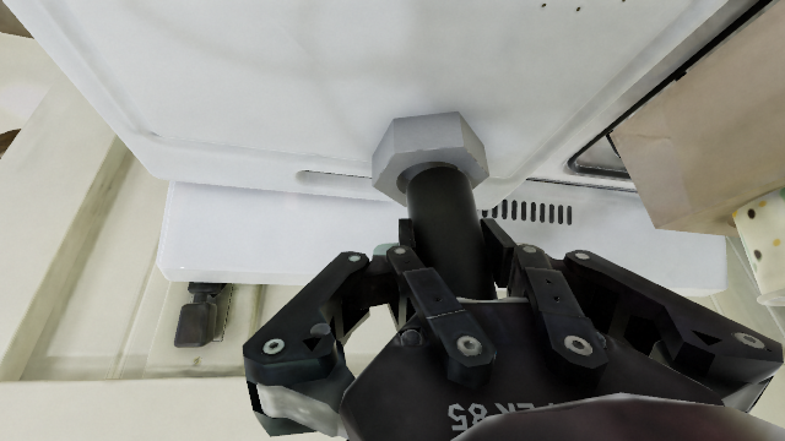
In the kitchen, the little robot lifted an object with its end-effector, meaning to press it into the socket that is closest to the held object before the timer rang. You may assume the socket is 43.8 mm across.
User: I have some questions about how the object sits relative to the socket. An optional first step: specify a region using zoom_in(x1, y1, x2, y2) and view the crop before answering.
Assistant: zoom_in(350, 90, 600, 340)
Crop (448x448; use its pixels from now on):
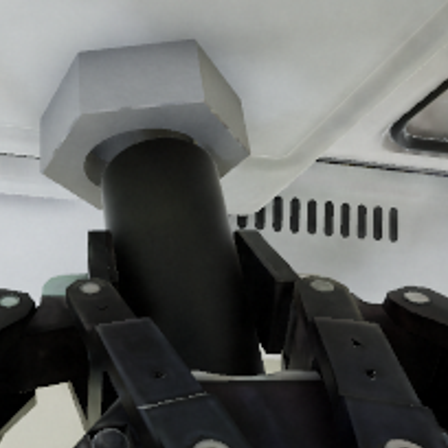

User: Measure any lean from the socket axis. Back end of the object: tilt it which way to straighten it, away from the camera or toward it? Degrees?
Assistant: Away from the camera, 15.7°

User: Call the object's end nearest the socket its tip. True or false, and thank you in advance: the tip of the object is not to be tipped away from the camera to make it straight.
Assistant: True

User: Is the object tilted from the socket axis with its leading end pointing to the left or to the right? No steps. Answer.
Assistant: Left

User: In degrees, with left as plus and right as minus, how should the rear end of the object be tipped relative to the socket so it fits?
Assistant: +2.1°

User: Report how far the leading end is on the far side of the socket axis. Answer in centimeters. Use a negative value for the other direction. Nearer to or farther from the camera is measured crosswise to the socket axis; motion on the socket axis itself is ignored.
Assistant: -0.01

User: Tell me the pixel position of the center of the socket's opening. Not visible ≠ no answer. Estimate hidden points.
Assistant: [143, 164]

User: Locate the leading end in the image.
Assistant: [157, 180]

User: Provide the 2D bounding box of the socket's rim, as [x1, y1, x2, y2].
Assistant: [83, 128, 203, 194]

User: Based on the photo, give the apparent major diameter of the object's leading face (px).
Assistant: 116

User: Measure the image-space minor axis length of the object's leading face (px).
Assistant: 83

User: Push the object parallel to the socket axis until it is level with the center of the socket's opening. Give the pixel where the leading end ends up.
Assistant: [156, 163]

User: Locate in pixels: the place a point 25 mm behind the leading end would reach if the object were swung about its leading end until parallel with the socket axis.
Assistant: [164, 243]
